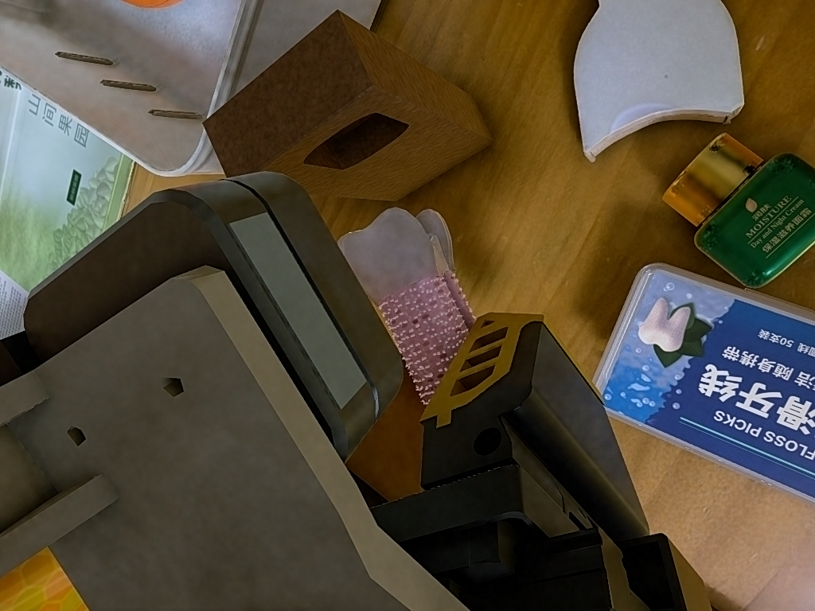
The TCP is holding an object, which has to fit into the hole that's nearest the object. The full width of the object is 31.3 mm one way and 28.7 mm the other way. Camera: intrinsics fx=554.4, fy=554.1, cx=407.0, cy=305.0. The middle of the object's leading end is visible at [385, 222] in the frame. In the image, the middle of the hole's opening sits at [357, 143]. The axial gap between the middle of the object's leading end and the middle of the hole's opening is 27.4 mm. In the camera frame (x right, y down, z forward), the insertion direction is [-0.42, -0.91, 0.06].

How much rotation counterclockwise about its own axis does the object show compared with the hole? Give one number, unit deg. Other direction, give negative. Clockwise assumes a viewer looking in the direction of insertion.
-1.2
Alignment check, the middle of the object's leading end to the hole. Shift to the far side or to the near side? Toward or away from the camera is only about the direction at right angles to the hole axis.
far side
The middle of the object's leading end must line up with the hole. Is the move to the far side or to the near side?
far side
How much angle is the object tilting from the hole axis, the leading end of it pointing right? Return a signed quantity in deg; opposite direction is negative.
-0.3
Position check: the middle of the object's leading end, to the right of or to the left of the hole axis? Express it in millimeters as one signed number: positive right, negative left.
-2
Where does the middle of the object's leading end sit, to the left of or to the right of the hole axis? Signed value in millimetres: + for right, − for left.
-2
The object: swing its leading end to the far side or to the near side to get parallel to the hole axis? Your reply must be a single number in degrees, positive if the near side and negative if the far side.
-0.5
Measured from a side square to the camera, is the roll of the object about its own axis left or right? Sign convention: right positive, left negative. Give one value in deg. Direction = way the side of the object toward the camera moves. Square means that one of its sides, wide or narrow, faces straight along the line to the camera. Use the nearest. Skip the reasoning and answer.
-23.1
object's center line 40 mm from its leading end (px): [439, 336]
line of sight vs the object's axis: 78.5°
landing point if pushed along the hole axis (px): [349, 144]
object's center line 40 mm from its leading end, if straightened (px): [438, 337]
